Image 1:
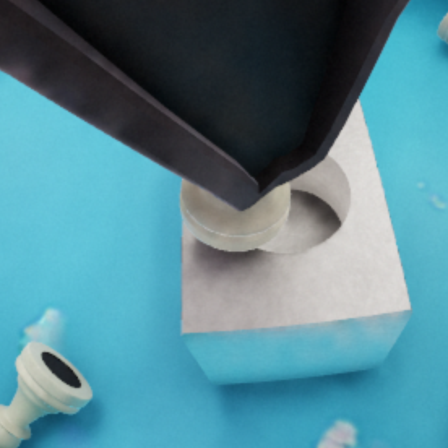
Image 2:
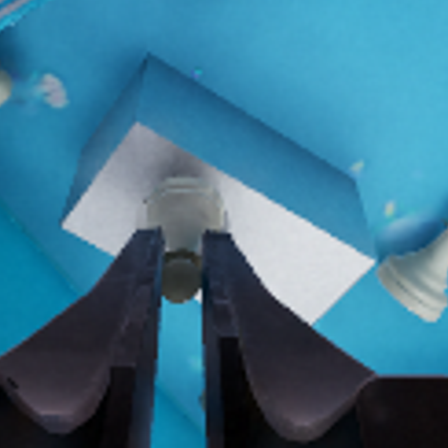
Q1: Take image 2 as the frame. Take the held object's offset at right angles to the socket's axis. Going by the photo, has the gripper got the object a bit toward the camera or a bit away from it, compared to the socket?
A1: A bit toward the camera, 9.0 mm.
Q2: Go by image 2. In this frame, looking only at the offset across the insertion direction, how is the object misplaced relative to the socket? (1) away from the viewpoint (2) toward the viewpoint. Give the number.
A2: 2
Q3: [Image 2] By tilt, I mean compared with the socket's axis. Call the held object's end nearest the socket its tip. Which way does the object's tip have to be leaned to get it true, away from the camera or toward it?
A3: Away
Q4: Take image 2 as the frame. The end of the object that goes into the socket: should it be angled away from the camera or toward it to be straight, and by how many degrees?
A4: Away from the camera, 11°
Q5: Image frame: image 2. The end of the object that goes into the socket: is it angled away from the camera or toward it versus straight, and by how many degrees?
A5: Toward the camera, 11°
